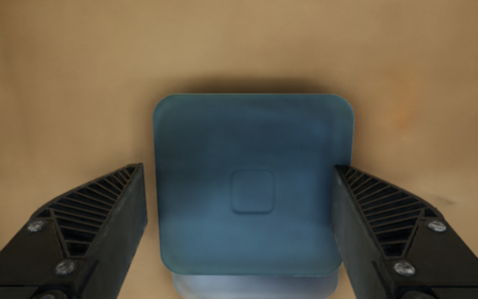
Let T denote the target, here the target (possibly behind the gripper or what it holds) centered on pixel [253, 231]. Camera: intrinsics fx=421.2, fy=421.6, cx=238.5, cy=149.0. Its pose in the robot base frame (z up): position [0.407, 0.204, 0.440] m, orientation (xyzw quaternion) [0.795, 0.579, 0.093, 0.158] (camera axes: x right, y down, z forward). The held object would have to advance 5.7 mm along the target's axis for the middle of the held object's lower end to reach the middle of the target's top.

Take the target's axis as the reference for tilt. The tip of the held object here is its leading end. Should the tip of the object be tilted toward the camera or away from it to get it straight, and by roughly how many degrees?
Toward the camera, 5°

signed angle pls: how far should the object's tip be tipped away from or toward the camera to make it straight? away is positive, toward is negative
-5°

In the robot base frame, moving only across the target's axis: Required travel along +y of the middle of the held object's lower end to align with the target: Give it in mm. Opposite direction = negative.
-6.3

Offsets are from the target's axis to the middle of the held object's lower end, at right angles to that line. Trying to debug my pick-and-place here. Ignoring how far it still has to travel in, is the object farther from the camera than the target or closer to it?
Closer

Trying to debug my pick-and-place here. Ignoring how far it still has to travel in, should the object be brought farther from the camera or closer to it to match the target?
Farther

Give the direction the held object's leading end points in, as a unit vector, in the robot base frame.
[0.08, -0.05, -1.00]

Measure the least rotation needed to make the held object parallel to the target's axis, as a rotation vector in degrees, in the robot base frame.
[3, 5, 0]

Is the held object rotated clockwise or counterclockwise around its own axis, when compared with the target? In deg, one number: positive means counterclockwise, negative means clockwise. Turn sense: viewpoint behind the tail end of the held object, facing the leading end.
-1

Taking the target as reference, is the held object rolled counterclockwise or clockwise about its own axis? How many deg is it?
clockwise, 1 degree

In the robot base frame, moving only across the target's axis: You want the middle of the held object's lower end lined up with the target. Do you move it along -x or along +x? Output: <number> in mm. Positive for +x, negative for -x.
21.9

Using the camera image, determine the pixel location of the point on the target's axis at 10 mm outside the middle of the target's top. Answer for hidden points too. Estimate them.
x=253, y=245

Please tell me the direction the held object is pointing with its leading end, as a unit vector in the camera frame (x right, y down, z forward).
[0.01, -0.27, 0.96]

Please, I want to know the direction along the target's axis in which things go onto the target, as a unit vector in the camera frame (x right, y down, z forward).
[0.04, -0.36, 0.93]

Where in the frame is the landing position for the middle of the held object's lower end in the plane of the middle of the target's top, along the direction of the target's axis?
x=252, y=182
